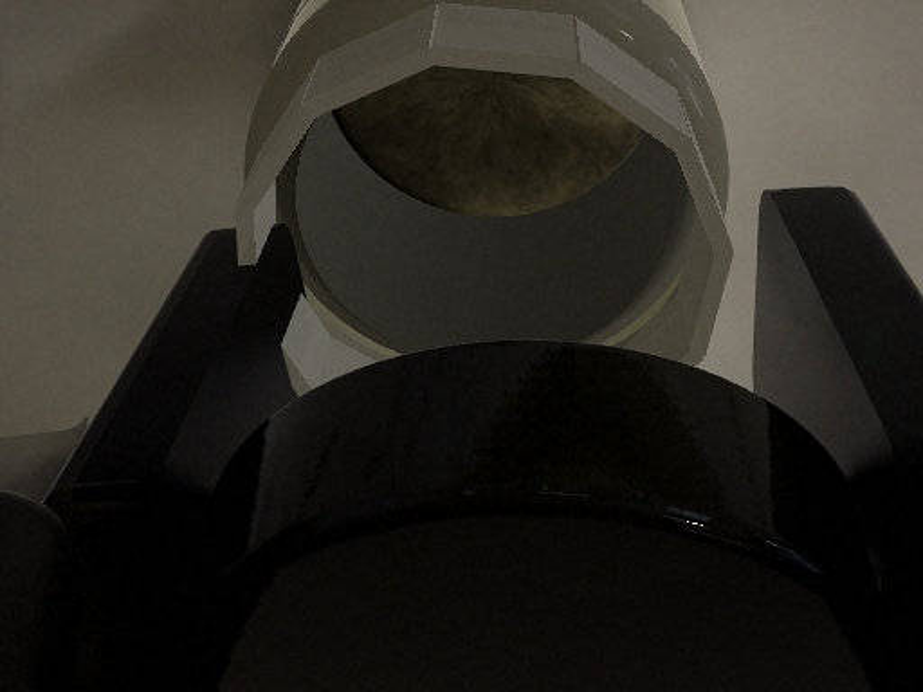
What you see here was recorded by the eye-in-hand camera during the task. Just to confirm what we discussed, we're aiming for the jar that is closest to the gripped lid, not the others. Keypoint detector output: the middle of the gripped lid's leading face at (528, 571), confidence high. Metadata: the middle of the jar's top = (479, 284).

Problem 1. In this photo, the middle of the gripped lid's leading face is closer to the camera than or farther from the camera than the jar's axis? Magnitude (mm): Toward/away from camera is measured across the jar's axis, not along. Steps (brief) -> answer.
Leading end at (528, 571), jar at (479, 284)
Gap along the axis ≈ 19.2 mm
Pushed straight on, it lands at (527, 396)
Its miss has a component of 110.5 px farther from the camera
Scale that way ≈ 9.92 px/mm
Offset = 110.5 / 9.92 = 11.1 mm
Final answer: Farther, 11.1 mm
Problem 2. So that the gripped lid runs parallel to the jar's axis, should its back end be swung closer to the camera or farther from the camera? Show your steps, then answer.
If it were straight, the gripped lid would be seen about 49° from end-on
It's seen about 55° from end-on
Its back end leans 55 - 49 = 6° farther from the camera, so its leading end points closer to the camera
Final answer: Closer
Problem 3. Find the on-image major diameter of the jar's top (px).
495 px
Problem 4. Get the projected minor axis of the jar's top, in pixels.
415 px
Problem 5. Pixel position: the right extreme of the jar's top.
(728, 289)
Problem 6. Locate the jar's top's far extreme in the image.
(478, 466)
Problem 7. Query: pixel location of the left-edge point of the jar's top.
(233, 279)
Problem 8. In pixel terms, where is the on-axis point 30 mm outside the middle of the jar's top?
(461, 583)
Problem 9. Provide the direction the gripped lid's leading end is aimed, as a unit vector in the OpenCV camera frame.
[0.05, -0.68, 0.73]
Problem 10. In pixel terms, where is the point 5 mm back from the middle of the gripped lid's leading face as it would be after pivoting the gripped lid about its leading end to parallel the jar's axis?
(528, 630)
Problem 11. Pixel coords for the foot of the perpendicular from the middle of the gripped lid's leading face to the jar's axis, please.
(469, 451)
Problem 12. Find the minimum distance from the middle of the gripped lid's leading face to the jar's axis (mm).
11.9 mm
